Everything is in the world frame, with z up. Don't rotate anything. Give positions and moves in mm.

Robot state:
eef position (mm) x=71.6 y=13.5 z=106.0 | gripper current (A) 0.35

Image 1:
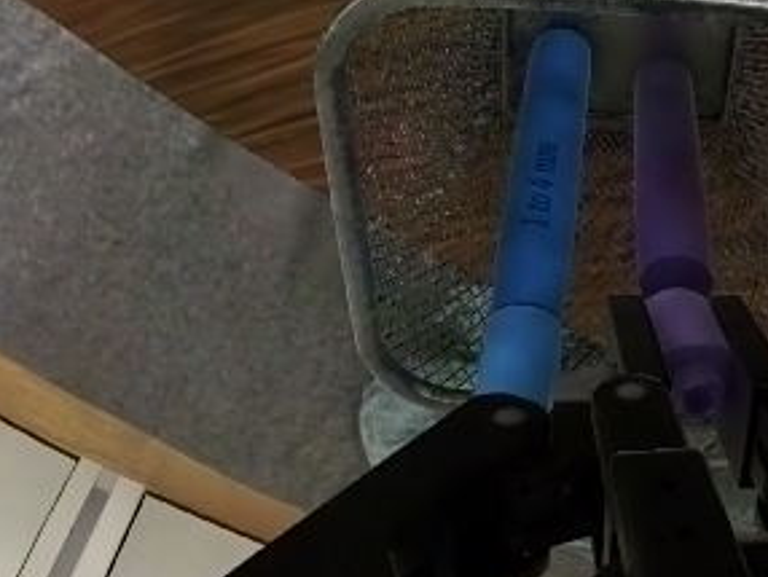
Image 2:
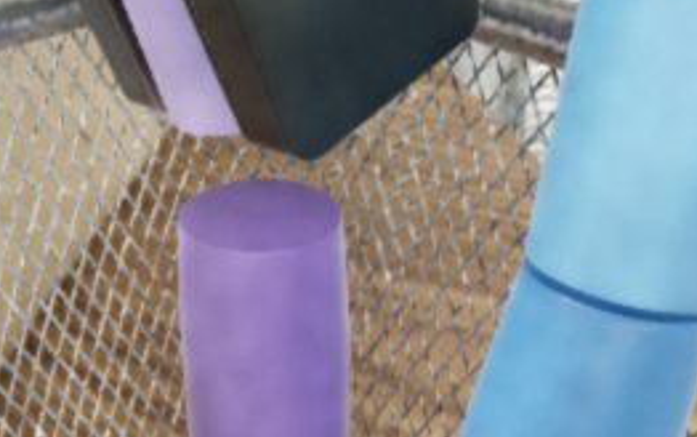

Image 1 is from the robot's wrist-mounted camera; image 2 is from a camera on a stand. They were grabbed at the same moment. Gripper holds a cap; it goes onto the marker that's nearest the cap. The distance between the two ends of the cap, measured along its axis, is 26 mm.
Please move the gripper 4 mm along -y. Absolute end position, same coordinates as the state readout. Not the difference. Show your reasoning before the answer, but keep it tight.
Now at x=71.6 y=13.5 z=106.0
Move by x=0.0 y=-4.0 z=0.0
x: 71.6 + 0.0 = 71.6
y: 13.5 - 4.0 = 9.5
z: 106.0 + 0.0 = 106.0
Answer: x=71.6 y=9.5 z=106.0

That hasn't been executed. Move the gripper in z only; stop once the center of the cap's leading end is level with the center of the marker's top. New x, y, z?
x=71.6 y=13.5 z=94.6

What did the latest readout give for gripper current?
0.35 A
